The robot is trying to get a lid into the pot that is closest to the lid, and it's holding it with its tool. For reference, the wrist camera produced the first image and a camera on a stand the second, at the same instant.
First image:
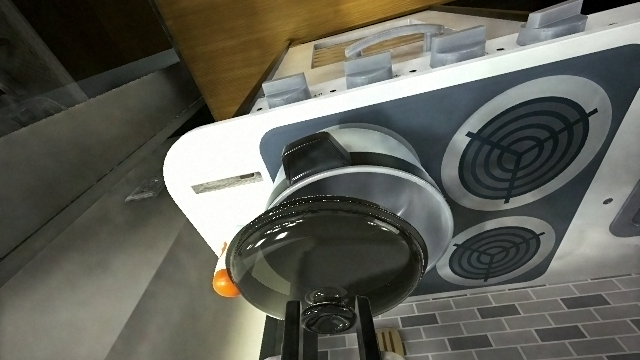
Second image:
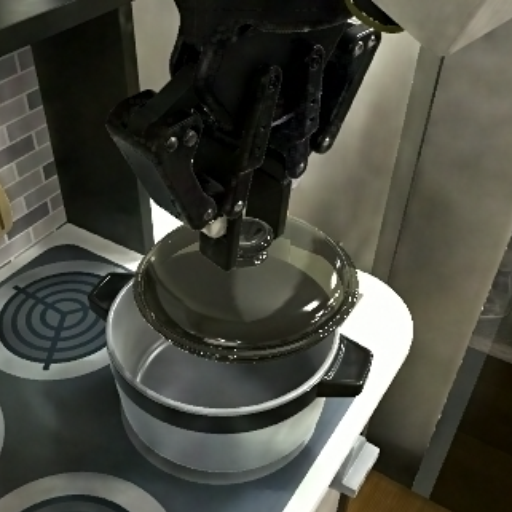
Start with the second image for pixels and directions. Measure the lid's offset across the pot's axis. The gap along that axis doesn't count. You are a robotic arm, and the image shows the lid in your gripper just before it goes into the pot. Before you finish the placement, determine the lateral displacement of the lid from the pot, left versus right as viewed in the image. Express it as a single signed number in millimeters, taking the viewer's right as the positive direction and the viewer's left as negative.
+12.1 mm
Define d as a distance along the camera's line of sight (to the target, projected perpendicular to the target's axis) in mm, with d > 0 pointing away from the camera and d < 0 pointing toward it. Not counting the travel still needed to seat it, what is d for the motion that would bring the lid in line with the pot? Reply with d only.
-14.7
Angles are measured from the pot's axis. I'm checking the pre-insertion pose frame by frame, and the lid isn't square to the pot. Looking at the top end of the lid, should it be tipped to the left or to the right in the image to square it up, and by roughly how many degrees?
To the right, about 2°
